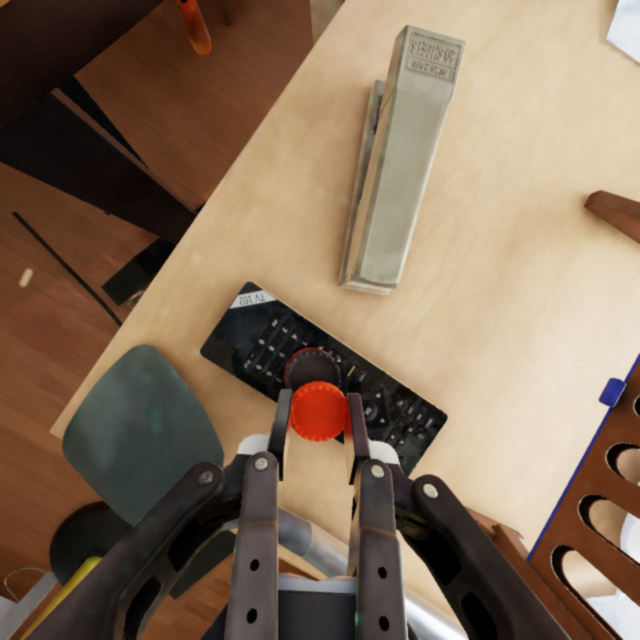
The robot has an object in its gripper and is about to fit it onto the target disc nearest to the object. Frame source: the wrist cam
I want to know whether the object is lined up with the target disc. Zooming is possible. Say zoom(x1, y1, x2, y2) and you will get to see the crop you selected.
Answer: zoom(230, 310, 440, 520)
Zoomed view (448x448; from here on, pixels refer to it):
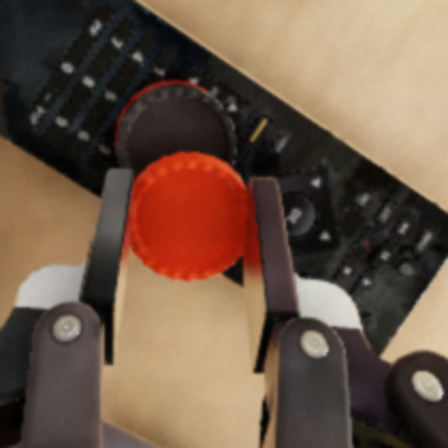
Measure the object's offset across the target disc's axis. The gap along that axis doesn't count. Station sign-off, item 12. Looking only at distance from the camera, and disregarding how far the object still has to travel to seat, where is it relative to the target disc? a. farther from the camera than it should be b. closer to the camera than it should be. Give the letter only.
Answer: a
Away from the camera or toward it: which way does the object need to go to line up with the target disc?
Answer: toward
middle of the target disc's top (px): [177, 147]
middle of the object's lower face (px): [188, 210]
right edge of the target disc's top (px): [236, 134]
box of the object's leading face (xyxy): [127, 151, 250, 267]
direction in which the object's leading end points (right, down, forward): [-0.01, -0.14, 0.99]
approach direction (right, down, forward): [-0.09, -0.07, 0.99]
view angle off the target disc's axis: 17°
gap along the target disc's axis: 5 mm
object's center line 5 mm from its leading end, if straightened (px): [190, 218]
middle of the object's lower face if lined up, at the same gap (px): [178, 153]
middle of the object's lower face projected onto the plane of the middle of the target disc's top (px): [187, 202]
